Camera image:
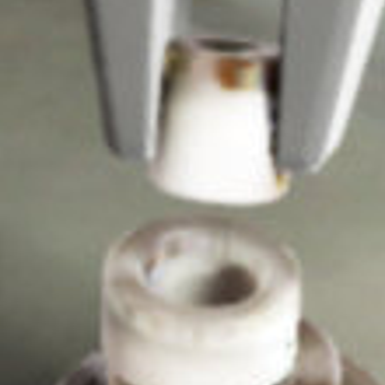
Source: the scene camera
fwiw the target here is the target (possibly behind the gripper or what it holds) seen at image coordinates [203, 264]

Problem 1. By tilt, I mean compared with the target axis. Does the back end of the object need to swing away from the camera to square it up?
No

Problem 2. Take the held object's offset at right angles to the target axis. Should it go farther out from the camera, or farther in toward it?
Farther in toward the camera, 5 mm.

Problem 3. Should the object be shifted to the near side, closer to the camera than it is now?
Yes

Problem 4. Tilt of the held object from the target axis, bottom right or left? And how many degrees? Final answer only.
3° left

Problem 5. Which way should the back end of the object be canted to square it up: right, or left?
It should be canted left.
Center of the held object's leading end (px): (216, 191)
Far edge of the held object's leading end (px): (215, 178)
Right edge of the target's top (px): (302, 269)
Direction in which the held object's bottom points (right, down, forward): [-0.11, 0.98, 0.16]
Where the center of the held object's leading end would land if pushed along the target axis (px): (214, 231)
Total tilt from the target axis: 25°
